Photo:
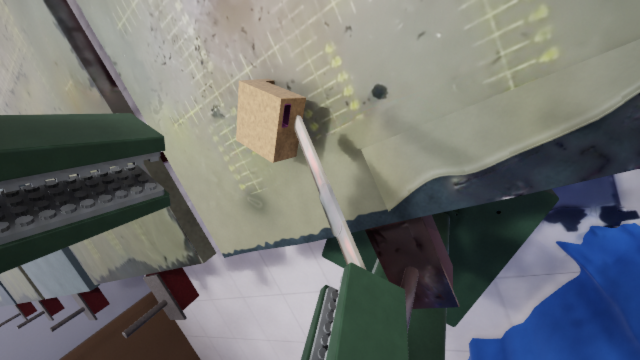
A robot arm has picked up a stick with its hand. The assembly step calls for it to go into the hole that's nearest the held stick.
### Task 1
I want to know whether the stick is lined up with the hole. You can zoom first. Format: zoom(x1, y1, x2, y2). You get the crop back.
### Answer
zoom(250, 60, 360, 170)
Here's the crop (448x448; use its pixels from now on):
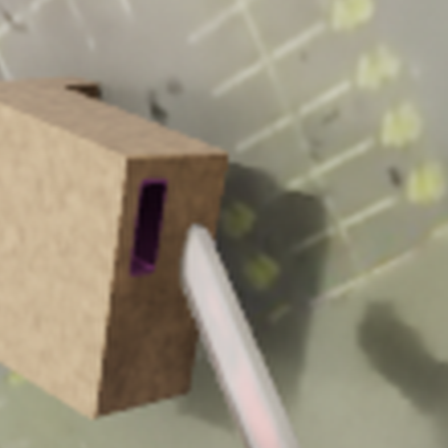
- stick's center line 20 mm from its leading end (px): [226, 335]
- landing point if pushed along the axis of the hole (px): [148, 226]

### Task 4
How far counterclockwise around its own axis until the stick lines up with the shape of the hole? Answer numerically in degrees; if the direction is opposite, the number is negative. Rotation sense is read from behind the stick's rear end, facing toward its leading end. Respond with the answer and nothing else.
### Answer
-9
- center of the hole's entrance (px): [148, 227]
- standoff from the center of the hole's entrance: 9.2 mm

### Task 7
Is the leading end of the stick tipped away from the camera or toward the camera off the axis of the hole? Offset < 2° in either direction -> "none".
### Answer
away

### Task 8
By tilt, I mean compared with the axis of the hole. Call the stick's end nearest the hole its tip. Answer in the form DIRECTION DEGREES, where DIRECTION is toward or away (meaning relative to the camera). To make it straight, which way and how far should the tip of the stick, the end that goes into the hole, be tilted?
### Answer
toward 16
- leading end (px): [189, 245]
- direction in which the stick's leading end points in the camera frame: [-0.31, -0.77, 0.56]
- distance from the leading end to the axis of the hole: 0.3 mm
